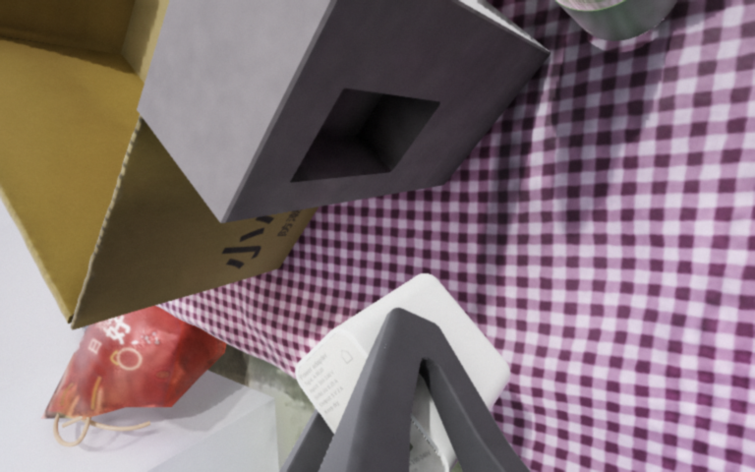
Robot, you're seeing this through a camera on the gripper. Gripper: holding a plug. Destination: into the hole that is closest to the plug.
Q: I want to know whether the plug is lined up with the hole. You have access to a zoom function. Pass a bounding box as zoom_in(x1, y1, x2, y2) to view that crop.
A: zoom_in(60, 0, 520, 460)
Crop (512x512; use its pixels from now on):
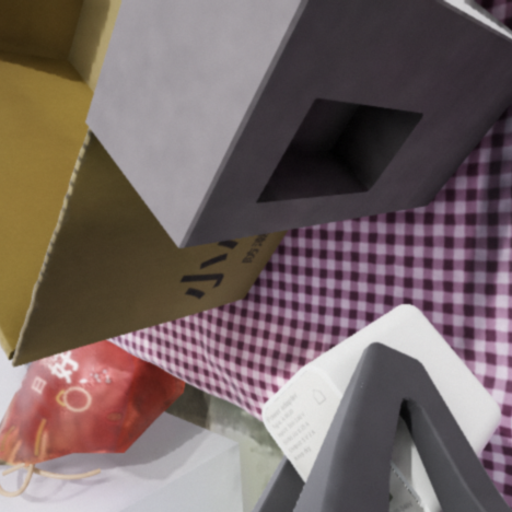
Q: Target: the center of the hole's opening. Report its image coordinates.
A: [348, 154]
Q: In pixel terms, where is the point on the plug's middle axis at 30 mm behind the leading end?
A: [415, 448]
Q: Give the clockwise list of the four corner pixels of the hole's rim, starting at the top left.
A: [315, 97], [425, 113], [369, 191], [255, 203]
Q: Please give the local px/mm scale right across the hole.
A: 4.2
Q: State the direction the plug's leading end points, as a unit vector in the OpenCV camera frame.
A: [-0.62, -0.76, 0.20]
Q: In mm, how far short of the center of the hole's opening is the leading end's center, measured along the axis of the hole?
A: 31.2 mm
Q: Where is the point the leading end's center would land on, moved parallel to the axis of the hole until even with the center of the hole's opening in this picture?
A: [267, 261]
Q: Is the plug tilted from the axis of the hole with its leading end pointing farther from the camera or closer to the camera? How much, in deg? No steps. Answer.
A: closer, 6°
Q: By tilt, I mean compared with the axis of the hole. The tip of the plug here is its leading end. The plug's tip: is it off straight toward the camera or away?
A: Toward, by 6°.
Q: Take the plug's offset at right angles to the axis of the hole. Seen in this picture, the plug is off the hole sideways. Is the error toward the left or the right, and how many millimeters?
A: Toward the left, 33.3 mm
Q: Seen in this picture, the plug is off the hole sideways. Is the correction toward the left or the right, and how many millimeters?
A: Toward the right, 33.3 mm
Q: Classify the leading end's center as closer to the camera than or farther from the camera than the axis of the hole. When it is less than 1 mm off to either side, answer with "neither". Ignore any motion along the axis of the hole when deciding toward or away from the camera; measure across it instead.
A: farther
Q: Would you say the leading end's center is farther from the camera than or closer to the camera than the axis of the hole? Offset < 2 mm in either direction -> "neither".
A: farther
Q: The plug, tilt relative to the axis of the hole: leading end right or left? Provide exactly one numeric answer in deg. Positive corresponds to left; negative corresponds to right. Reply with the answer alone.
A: -2
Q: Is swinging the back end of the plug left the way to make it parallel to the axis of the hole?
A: no
